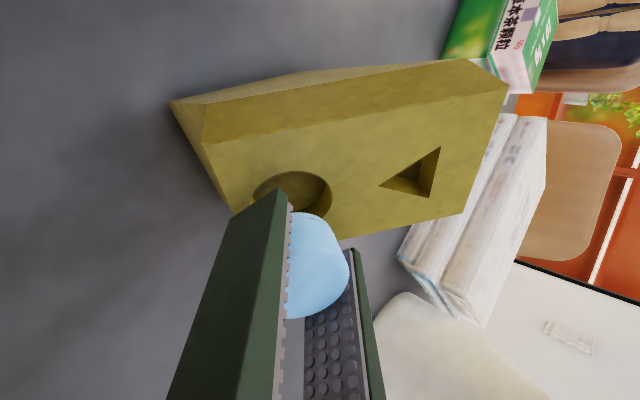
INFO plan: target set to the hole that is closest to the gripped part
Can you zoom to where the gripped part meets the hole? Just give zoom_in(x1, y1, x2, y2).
zoom_in(200, 140, 390, 330)
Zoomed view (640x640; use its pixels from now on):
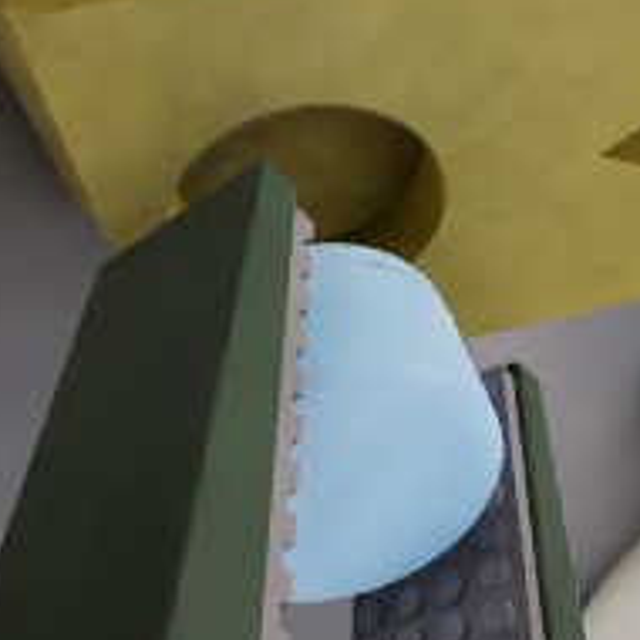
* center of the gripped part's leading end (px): (310, 363)
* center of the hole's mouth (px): (311, 215)
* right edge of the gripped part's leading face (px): (449, 328)
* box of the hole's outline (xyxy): [169, 104, 446, 306]
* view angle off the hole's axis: 44.5°
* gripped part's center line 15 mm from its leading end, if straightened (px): (330, 486)
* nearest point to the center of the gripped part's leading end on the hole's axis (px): (332, 327)

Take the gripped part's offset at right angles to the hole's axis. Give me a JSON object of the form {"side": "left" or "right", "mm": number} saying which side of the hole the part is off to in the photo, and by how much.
{"side": "left", "mm": 3}

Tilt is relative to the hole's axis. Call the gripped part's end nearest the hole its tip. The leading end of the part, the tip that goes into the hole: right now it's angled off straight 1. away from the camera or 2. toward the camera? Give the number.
1

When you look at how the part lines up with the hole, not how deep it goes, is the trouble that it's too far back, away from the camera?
Yes

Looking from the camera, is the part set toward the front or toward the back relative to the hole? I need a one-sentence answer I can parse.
It is set toward the back.

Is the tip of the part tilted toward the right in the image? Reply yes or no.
no

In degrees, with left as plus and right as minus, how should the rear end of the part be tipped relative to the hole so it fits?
+5.2°
